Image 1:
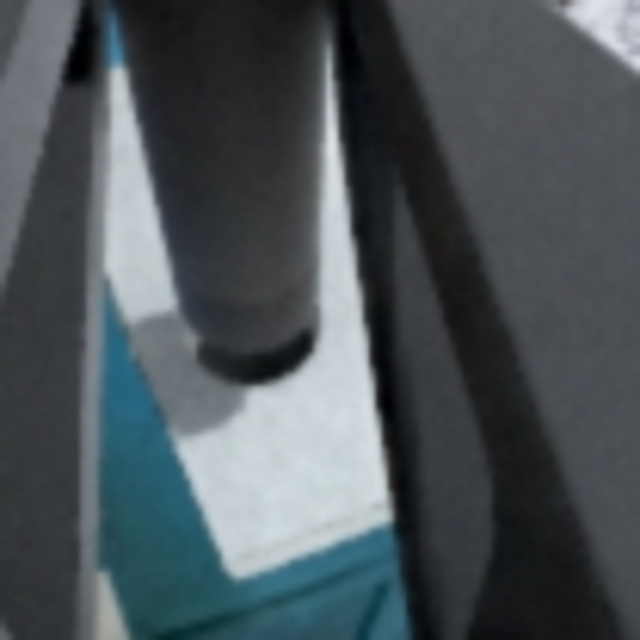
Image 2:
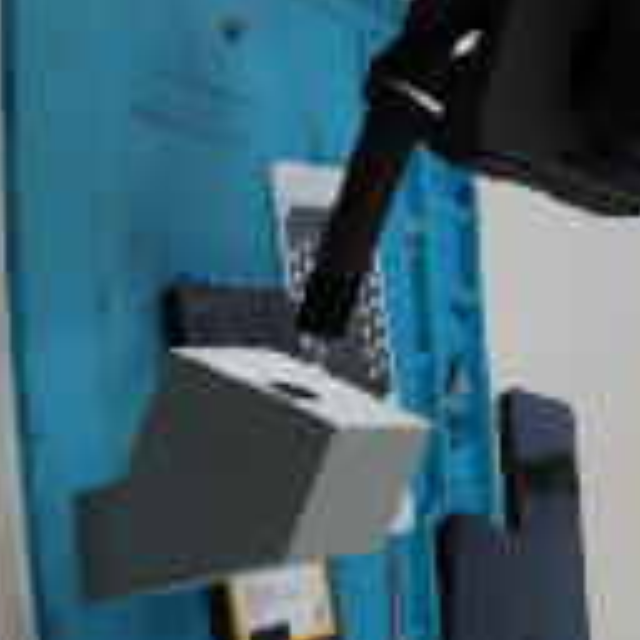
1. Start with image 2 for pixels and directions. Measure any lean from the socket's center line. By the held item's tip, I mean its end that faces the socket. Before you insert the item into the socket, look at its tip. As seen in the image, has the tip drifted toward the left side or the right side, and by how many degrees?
The right side, 4 degrees
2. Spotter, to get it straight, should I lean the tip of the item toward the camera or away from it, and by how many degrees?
Away from the camera, 5°
